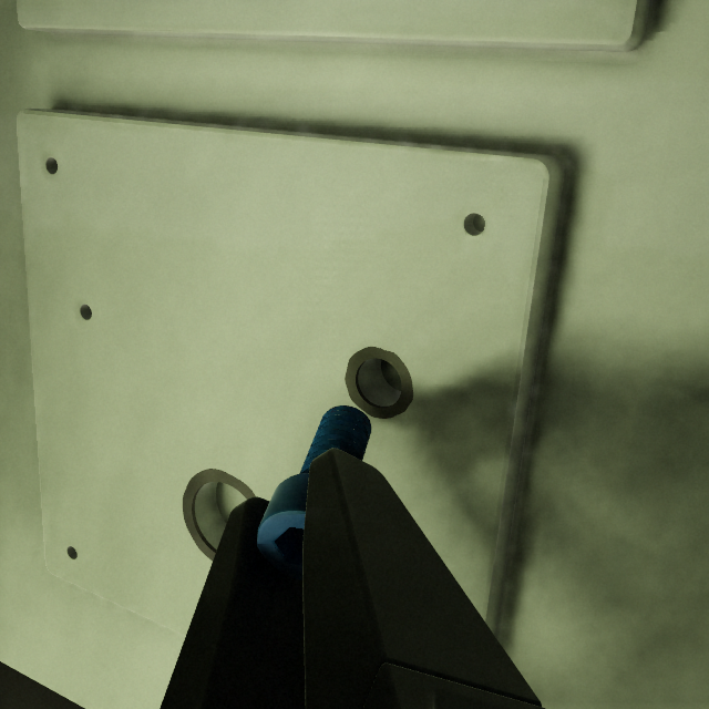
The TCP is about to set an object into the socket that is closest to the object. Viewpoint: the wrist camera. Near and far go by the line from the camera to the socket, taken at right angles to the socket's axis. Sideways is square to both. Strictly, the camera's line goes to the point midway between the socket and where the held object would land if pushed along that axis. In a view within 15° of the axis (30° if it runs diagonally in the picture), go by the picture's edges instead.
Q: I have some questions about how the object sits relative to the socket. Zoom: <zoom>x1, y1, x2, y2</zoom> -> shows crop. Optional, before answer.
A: <zoom>280, 330, 430, 480</zoom>
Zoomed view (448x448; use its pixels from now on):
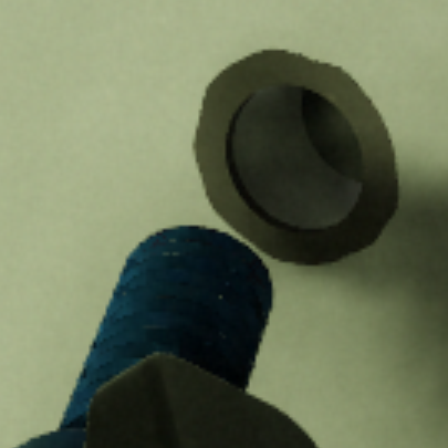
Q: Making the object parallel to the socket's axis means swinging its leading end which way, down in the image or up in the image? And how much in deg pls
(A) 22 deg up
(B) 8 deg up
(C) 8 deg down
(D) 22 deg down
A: D
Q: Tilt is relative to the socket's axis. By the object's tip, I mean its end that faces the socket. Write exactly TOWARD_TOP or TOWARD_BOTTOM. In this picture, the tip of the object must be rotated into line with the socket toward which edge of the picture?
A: TOWARD_BOTTOM
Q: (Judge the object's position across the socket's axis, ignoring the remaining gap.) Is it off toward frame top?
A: No
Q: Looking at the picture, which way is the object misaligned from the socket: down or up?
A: Down
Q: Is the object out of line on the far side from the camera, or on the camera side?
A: On the far side from the camera, 4 mm.
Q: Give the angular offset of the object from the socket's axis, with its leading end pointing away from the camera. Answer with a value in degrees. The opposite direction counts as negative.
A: 4
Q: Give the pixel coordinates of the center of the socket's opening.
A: x=293, y=159
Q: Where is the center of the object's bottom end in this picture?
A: x=199, y=283
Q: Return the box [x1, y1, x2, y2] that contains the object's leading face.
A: [125, 220, 274, 344]
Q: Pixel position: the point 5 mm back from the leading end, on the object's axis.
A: x=179, y=338
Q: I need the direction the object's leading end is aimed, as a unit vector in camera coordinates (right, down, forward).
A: [0.20, -0.50, 0.84]
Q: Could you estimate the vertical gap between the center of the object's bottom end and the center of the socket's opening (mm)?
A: 9
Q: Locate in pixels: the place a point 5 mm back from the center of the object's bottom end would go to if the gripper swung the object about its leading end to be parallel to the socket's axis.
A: x=153, y=313
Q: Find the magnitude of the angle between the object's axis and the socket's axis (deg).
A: 22
